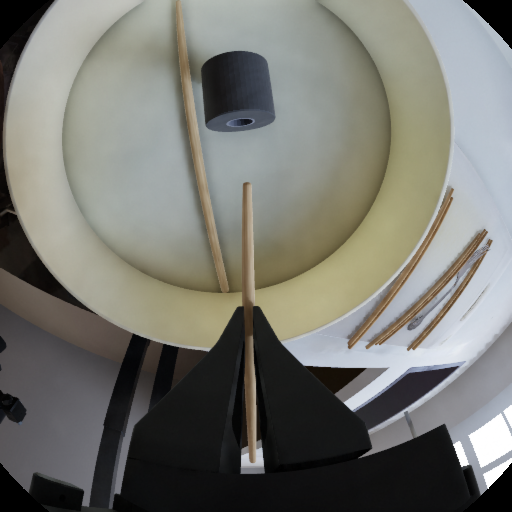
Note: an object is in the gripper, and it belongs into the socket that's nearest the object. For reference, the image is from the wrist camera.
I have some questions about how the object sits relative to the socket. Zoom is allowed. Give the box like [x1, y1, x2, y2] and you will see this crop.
[170, 80, 340, 250]
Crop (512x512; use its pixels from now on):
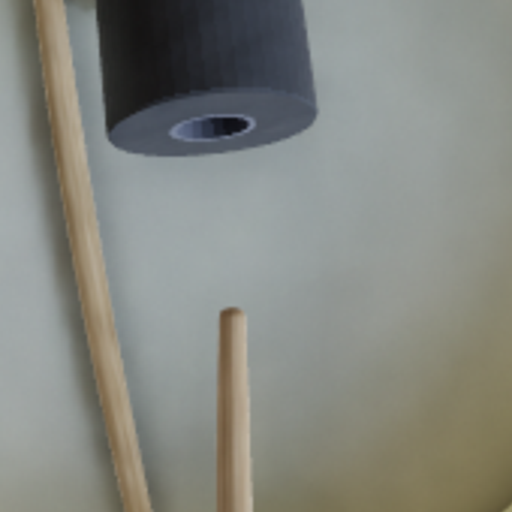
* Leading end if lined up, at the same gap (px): [233, 307]
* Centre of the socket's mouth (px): [212, 128]
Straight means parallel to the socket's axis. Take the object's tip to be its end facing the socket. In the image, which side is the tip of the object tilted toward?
Right
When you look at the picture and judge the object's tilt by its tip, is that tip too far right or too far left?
The tip is too far right.
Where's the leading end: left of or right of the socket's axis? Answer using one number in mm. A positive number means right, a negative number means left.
-0.2
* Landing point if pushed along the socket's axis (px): [211, 124]
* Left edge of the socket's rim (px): [175, 132]
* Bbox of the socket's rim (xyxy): [176, 116, 249, 139]
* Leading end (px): [232, 307]
